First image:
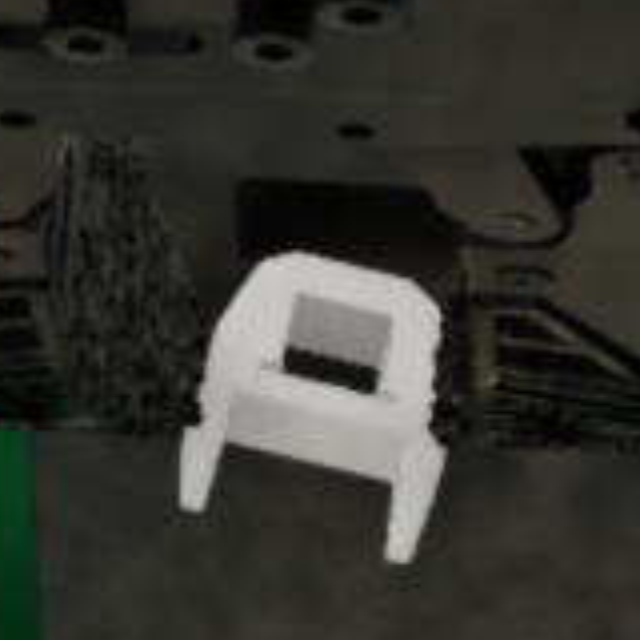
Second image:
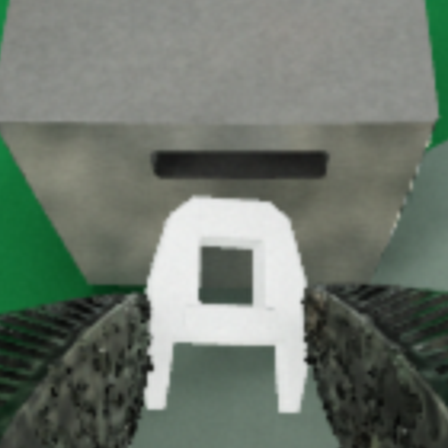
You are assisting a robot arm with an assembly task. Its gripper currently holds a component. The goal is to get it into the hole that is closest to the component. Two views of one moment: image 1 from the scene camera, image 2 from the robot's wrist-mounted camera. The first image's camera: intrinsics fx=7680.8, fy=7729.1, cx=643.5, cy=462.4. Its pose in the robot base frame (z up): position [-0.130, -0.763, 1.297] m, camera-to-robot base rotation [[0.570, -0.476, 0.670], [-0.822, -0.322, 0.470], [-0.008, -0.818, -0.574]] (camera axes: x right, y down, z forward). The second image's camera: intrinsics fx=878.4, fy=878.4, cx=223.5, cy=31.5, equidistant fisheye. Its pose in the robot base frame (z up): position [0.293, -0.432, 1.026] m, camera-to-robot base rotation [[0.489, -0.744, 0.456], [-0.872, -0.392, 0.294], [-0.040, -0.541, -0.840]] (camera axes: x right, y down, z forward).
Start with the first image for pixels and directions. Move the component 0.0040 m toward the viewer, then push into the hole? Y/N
No. Swing the component's tail end 7.0° toward the viewer, pivoting on its leading end. Roll it 14.7° anticlockwise, as seen from its tail end. Then make that move, and guide it straight in.

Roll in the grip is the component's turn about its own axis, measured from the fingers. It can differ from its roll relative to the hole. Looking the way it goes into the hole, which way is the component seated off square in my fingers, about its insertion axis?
Clockwise

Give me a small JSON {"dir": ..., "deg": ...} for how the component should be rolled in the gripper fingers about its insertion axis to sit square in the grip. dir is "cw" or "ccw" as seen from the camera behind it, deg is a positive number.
{"dir": "ccw", "deg": 13.6}
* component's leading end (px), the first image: (347, 289)
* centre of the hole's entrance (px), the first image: (372, 229)
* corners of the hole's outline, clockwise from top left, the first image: (233, 176), (508, 192), (509, 282), (237, 265)
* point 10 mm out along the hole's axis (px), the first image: (356, 290)
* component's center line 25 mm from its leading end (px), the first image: (308, 474)
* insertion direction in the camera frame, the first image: [0.11, -0.57, 0.81]
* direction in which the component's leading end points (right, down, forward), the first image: [0.11, -0.67, 0.73]
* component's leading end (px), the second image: (227, 203)
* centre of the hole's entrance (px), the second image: (239, 165)
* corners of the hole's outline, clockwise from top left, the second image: (148, 150), (329, 150), (325, 178), (155, 178)
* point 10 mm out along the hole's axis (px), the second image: (238, 231)
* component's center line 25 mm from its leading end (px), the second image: (225, 376)
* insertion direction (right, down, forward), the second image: [0.02, -0.84, 0.54]
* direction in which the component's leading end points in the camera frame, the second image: [0.01, -0.90, 0.43]
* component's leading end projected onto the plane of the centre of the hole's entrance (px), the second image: (228, 175)
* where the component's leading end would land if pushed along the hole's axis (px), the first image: (354, 262)

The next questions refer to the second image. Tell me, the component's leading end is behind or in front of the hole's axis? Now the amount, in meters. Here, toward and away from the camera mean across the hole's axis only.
behind, 0.0038 m

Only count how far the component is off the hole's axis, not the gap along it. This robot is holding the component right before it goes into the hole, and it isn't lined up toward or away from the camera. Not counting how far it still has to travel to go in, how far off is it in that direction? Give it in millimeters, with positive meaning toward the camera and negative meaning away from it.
-3.8 mm
